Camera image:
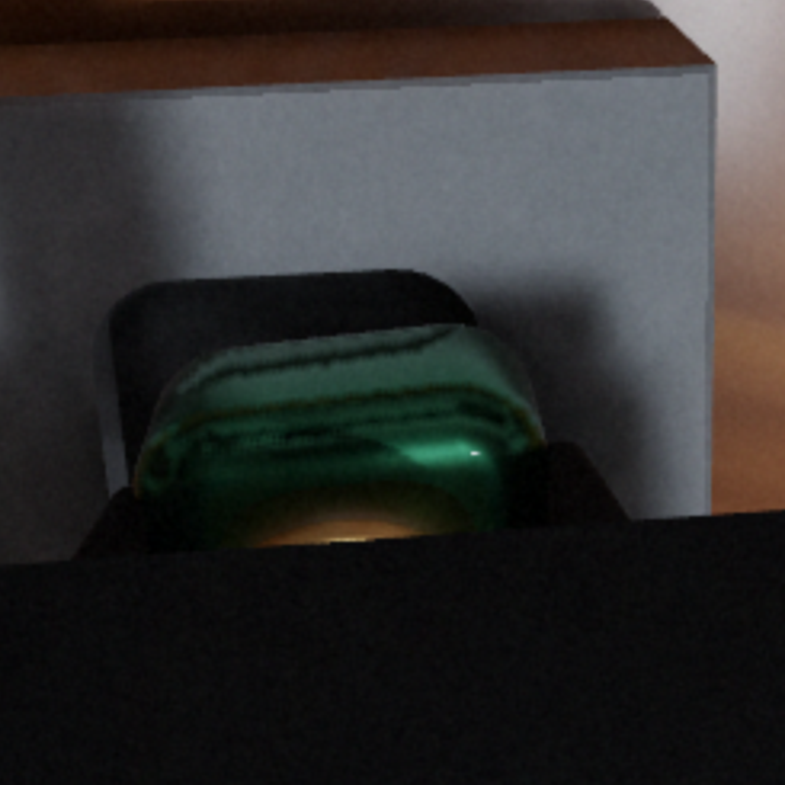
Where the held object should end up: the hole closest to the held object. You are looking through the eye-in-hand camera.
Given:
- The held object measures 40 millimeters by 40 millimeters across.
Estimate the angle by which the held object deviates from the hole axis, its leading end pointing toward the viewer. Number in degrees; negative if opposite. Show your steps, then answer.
If it were straight, the held object would be seen about 24° from end-on
It's seen about 24° from end-on
Its tail end leans 24 - 24 = 0°
Final answer: 0
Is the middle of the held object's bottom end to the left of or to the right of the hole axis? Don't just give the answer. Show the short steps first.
Leading end at (358, 501), hole at (296, 457)
Gap along the axis ≈ 2.3 mm
Pushed straight in, it lands at (358, 493)
Its miss has a component of 64.3 px to the right
Scale that way ≈ 9.16 px/mm
Offset = 64.3 / 9.16 = 7.0 mm
Final answer: right
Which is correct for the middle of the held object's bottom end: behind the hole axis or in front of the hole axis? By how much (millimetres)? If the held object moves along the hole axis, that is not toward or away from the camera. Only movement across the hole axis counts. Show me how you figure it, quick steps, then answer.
Leading end at (358, 501), hole at (296, 457)
Gap along the axis ≈ 2.3 mm
Pushed straight in, it lands at (358, 493)
Its miss has a component of 31.5 px away from the viewer
Scale that way ≈ 8.38 px/mm
Offset = 31.5 / 8.38 = 3.8 mm
Final answer: 3.8 mm behind
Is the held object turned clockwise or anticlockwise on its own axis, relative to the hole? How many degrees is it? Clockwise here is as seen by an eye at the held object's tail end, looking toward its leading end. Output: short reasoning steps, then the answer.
Across its leading end, its midline runs from (179, 522) to (536, 481)
Matched to the hole, that would run from (178, 512) to (537, 491)
So it's rolled about 4° anticlockwise
Final answer: 4° anticlockwise
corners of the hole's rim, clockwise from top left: (81, 284), (479, 264), (492, 614), (127, 636)
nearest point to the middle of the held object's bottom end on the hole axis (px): (295, 465)
